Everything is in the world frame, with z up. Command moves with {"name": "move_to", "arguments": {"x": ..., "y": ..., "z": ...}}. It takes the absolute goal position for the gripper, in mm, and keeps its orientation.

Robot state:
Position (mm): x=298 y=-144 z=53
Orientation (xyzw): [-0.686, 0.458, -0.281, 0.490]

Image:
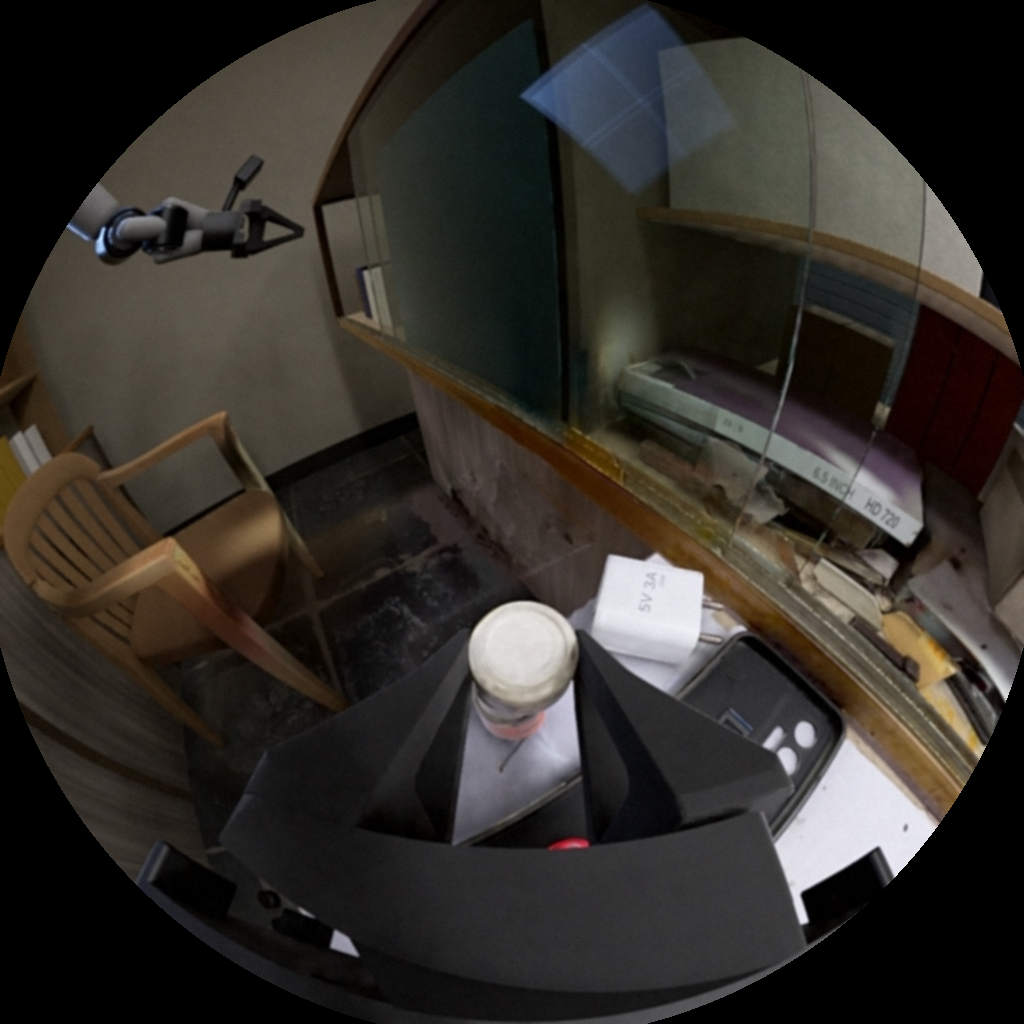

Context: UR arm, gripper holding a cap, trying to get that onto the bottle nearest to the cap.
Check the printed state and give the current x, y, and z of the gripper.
x=298 y=-144 z=53
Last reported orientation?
[-0.686, 0.458, -0.281, 0.490]
